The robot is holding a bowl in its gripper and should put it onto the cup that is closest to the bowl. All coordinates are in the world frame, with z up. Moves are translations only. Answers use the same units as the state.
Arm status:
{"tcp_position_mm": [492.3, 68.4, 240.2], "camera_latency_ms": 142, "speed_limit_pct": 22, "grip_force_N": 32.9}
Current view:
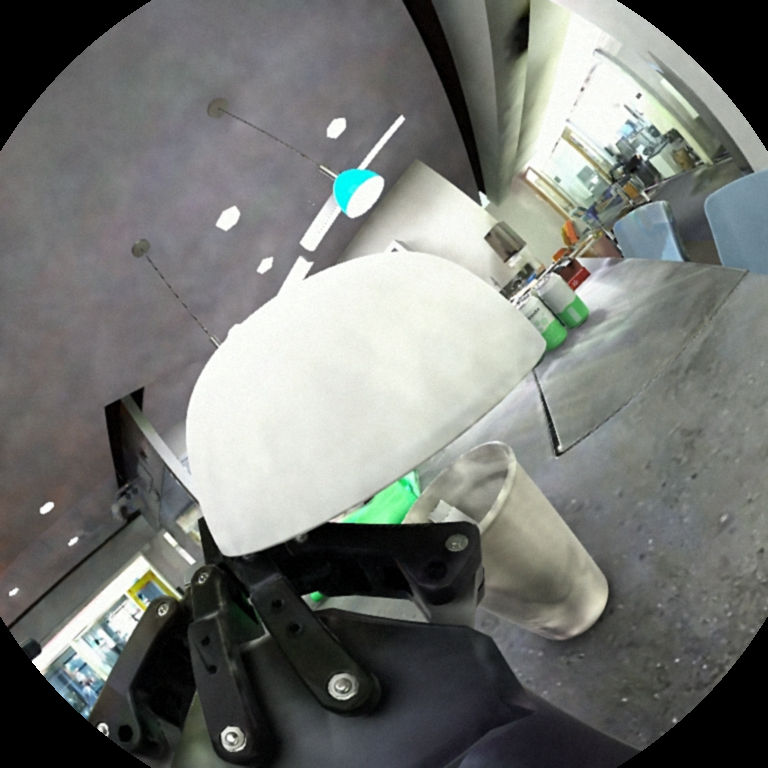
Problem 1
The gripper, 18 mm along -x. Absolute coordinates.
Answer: [474.3, 68.4, 240.2]
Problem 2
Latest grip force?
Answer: 32.9 N
